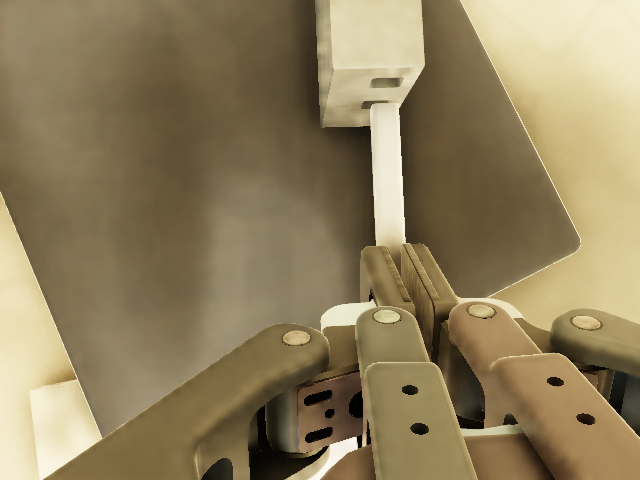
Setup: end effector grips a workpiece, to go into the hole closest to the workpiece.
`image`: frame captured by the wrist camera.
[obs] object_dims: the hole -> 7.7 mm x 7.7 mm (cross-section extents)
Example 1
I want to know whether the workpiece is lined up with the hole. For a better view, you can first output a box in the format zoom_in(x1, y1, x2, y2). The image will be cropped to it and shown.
zoom_in(310, 60, 480, 230)
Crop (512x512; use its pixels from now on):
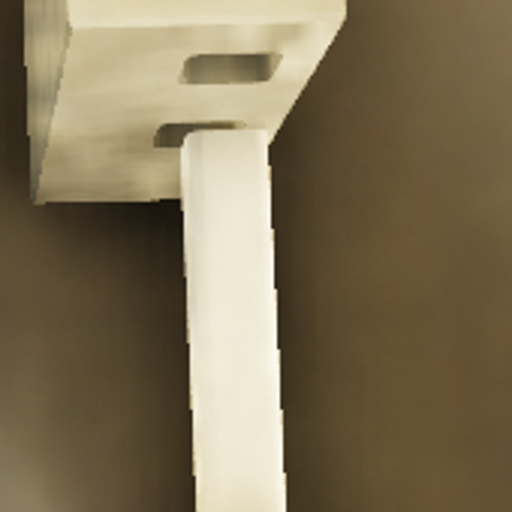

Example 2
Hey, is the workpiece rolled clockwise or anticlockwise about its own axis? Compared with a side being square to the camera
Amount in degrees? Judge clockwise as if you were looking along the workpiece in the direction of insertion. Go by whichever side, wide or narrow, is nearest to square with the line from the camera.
Clockwise, 9 deg

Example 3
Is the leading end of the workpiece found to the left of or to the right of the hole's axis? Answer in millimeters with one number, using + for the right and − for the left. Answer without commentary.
+2.1

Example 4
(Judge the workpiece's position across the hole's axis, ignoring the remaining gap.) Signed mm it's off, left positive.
-2.1 mm

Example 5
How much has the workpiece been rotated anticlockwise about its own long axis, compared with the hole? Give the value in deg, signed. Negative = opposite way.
0

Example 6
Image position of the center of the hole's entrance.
(198, 134)

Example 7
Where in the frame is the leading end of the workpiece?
(223, 141)

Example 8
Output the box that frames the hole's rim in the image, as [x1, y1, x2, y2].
[150, 120, 248, 147]

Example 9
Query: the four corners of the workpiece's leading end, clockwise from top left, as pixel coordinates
(188, 131), (268, 129), (255, 152), (178, 154)

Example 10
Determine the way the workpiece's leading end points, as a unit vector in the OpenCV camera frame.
[-0.04, -1.00, 0.09]

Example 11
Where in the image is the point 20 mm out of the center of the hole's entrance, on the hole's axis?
(209, 357)

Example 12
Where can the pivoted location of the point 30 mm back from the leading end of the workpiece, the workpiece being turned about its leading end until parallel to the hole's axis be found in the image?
(240, 478)

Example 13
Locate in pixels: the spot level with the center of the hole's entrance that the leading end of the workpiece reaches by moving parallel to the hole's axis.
(222, 133)
